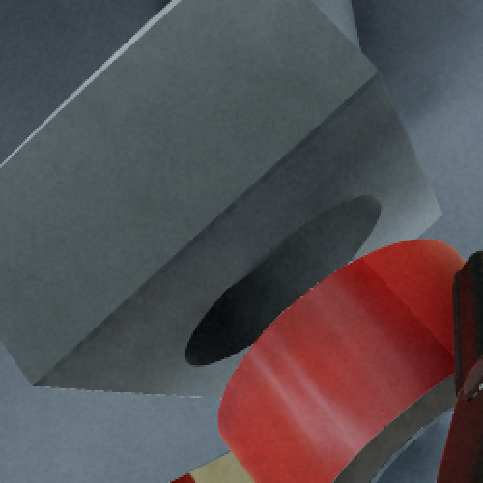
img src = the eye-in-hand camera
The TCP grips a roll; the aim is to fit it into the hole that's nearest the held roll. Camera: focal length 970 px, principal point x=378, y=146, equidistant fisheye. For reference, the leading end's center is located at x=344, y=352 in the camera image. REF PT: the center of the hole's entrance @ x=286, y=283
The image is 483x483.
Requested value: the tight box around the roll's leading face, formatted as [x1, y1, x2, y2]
[216, 237, 460, 452]
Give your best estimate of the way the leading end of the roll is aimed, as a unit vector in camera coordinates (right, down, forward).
[-0.60, -0.59, 0.53]
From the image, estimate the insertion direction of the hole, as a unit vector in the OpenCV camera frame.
[-0.66, -0.70, 0.29]
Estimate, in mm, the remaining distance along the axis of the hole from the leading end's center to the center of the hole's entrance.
24.5 mm
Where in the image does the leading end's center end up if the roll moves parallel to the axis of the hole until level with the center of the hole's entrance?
x=255, y=248
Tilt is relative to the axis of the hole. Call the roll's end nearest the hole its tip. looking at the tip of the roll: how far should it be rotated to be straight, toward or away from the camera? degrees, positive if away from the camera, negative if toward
-15°
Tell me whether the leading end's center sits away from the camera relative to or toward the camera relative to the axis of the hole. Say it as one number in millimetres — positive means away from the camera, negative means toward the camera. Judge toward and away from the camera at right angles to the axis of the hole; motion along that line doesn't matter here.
-32.7
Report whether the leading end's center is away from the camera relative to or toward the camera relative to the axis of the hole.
Toward
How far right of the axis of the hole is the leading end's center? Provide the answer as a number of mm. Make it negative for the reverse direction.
-0.1
